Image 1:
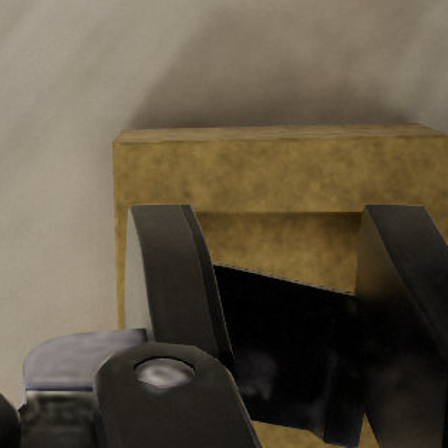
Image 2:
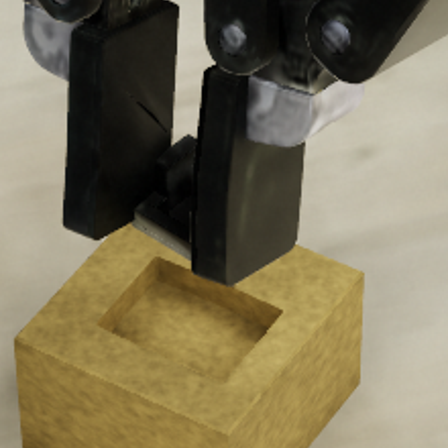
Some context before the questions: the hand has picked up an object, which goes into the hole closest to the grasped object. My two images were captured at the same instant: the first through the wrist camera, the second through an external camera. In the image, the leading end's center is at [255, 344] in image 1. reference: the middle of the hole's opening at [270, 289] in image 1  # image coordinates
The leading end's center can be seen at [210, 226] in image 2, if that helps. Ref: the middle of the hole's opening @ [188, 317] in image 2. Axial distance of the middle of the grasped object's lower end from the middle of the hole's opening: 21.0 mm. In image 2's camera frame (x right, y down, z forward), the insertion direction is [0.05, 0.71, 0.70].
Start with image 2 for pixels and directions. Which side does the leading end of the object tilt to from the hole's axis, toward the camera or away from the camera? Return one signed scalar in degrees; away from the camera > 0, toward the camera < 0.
-3
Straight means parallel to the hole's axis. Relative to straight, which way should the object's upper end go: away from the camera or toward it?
Its upper end should go toward the camera.
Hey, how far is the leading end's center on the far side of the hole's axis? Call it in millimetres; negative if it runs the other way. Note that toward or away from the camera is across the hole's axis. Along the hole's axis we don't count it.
0.7
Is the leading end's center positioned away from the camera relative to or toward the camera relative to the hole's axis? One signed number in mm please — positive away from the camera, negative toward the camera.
0.7
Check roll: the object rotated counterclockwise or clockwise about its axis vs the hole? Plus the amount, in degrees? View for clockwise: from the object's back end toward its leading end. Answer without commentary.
Clockwise, 13°
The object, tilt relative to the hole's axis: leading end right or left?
Right
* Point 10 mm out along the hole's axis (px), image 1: [274, 303]
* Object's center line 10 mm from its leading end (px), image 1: [271, 361]
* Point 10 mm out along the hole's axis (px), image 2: [188, 276]
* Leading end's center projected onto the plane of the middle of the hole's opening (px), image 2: [211, 314]
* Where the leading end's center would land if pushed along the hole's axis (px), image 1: [248, 311]
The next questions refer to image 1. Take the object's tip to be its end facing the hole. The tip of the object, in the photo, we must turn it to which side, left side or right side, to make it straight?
right
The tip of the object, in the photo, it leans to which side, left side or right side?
left
